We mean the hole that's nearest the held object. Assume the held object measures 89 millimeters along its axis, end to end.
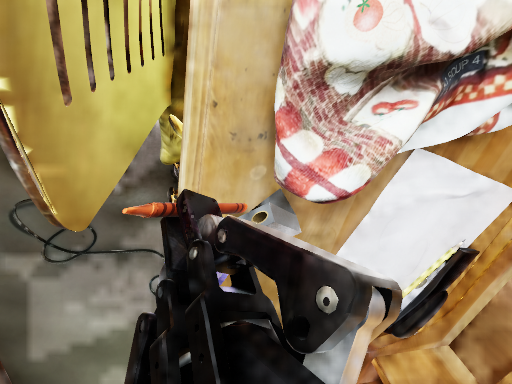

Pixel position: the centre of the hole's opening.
[259, 217]
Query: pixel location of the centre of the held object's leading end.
[241, 208]
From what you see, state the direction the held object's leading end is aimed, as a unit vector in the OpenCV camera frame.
[0.55, 0.04, 0.83]
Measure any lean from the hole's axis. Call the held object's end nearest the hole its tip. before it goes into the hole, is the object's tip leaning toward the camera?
no
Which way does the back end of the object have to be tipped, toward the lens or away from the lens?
Away from the lens
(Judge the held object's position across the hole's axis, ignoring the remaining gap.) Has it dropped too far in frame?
No
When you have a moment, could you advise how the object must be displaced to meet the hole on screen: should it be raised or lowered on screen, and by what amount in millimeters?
Lowered, 2 mm
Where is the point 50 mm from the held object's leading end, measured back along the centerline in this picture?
[189, 209]
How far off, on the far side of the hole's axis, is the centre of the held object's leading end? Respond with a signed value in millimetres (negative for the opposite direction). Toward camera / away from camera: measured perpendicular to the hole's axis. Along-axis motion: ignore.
7
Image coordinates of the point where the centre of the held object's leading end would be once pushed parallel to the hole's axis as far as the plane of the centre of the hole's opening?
[253, 212]
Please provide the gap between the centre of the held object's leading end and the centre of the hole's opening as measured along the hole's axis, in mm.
15 mm
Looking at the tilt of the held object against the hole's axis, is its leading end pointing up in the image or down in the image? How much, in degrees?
up, 13.3°
